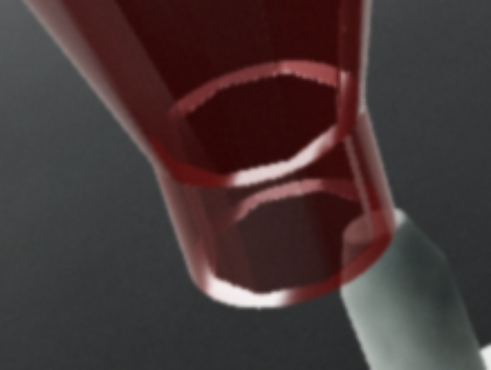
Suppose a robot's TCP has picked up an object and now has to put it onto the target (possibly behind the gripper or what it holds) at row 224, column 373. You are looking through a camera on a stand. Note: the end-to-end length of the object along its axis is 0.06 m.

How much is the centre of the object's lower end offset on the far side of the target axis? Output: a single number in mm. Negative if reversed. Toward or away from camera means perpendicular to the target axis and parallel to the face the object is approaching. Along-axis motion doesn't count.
-1
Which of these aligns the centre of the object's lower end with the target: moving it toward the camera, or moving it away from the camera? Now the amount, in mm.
1 mm away
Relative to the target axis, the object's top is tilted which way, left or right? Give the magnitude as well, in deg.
4 degrees right
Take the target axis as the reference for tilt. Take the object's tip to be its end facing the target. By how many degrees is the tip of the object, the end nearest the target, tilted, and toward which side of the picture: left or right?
4° to the left
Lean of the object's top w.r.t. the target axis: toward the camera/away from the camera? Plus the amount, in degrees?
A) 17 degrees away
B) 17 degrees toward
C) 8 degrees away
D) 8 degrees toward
D
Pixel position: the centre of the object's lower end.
[292, 241]
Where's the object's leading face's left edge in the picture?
[190, 275]
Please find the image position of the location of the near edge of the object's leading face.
[312, 300]
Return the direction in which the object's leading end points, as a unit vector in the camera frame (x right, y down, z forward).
[0.29, 0.79, 0.54]
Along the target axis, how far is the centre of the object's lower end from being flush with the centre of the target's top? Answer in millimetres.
3 mm
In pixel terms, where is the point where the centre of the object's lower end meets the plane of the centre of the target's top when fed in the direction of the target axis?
[298, 258]
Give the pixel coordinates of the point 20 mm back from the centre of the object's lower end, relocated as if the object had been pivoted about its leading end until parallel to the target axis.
[236, 104]
